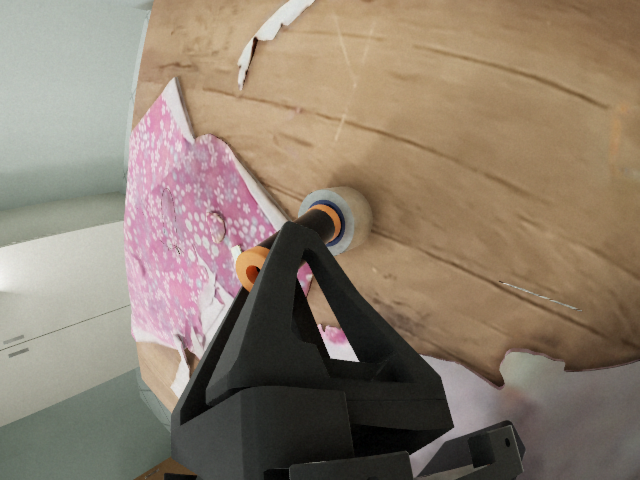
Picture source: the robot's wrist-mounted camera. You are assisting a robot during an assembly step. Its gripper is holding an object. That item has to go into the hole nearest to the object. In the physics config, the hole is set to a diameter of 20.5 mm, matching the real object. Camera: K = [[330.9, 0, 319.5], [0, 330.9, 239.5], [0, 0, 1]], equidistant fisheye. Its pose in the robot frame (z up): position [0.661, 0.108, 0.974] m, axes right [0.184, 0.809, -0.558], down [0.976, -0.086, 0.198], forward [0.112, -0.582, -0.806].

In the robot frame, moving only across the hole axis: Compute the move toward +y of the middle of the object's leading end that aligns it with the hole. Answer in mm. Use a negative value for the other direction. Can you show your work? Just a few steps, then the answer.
Move toward the bottom of the picture ≈ 0.5 mm, along [0.99, 0.11, 0.00]
Move further from the camera ≈ 1.5 mm, along [0.11, -0.99, 0.00]
y: 0.5 × 0.11 + 1.5 × -0.99 = -1.4 mm
Final answer: -1.4

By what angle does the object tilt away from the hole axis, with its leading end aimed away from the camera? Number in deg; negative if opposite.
+4

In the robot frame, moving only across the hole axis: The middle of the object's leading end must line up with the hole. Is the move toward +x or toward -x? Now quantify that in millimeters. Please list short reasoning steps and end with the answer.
Move toward the bottom of the picture ≈ 0.5 mm, along [0.99, 0.11, 0.00]
Move further from the camera ≈ 1.5 mm, along [0.11, -0.99, 0.00]
x: 0.5 × 0.99 + 1.5 × 0.11 = 0.7 mm
Final answer: +x, 0.7 mm

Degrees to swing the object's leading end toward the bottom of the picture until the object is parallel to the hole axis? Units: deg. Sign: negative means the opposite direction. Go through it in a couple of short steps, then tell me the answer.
Leading end at [323, 222]
50 mm back along its center line: [266, 267]
If it were straight, that would be at [250, 243]
The difference has a component of 27.0 px toward the bottom of the picture
At about 2.67 px/mm, that's 27.0 / 2.67 = 10.1 mm
Its rear end leans asin(10.1 / 50) = 12° that way, so its leading end points toward the top of the picture
Final answer: +12

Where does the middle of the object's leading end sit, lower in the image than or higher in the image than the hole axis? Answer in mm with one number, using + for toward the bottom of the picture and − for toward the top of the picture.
-0.5

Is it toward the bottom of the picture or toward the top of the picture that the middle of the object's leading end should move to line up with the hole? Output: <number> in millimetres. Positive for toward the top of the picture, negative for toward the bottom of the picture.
-0.5

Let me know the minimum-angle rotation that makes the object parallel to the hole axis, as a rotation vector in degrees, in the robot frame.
[5, -11, 0]
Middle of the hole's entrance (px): [324, 223]
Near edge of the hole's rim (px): [341, 218]
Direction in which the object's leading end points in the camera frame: [0.43, -0.37, 0.82]
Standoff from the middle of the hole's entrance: 3.0 mm
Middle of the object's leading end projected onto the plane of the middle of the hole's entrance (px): [326, 221]
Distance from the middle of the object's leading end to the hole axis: 1.6 mm
